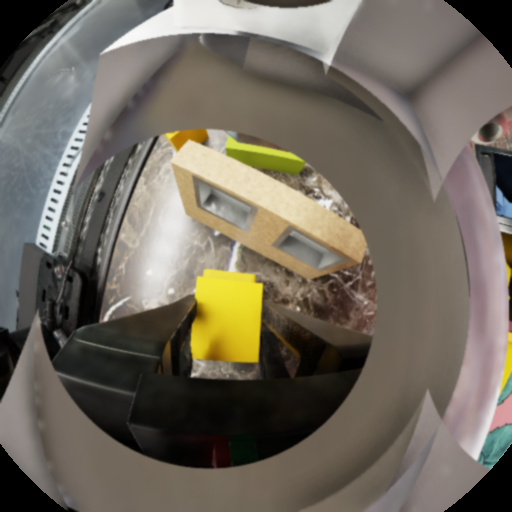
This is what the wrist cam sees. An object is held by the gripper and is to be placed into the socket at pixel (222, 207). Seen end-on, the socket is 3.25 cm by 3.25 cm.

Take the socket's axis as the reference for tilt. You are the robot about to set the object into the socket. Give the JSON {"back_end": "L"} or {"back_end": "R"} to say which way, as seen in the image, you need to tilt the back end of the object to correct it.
{"back_end": "L"}
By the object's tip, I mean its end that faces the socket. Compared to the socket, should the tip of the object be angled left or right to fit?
Right.
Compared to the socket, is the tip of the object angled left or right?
Left.
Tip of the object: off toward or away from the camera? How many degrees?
Away, 8°
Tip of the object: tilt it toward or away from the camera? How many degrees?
Toward, 8°
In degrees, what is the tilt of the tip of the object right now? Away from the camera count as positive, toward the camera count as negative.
+8°
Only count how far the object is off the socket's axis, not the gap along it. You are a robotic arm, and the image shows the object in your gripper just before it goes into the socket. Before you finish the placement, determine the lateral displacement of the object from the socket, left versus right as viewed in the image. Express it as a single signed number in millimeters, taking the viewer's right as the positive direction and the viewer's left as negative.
+22.3 mm
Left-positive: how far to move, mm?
22.3 mm
